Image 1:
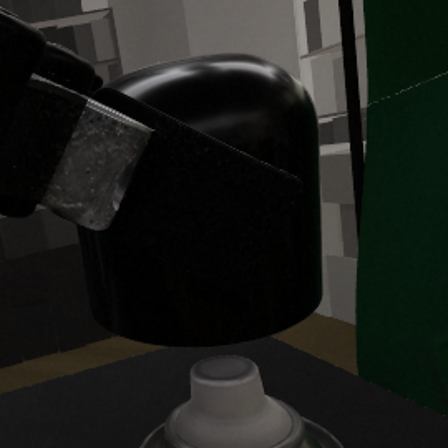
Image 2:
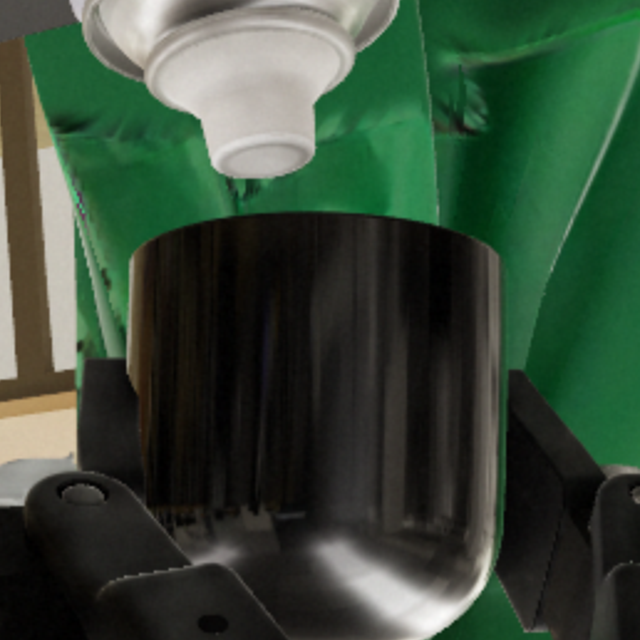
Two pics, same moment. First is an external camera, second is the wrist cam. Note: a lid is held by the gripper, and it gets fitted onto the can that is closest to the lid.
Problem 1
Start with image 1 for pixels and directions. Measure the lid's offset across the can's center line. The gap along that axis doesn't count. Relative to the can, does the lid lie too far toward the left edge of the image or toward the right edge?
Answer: It lies too far toward the left edge.

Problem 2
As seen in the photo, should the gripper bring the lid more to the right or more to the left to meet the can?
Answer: It should bring it more to the right.

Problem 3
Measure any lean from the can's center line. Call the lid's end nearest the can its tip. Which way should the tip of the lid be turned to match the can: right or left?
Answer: Right

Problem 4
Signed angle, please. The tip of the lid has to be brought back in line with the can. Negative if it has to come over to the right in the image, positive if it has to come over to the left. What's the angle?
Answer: -3°

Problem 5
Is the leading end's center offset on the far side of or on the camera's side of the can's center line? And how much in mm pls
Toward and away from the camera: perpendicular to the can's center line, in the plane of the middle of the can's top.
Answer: 4.8 mm to the far side

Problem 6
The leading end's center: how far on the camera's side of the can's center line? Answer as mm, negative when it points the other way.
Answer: -4.8

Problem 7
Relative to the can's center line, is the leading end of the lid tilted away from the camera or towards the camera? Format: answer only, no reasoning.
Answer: Away

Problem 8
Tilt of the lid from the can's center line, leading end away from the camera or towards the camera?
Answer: Away
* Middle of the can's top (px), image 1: (222, 367)
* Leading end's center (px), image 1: (197, 291)
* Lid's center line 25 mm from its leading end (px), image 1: (188, 191)
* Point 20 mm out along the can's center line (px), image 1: (211, 288)
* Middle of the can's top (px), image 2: (264, 161)
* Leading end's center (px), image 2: (318, 271)
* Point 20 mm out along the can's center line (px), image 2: (281, 291)
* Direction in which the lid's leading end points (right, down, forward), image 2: [0.07, -0.98, 0.20]
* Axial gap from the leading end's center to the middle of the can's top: 18.2 mm
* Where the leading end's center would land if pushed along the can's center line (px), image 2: (301, 152)
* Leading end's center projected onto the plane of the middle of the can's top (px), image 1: (208, 360)
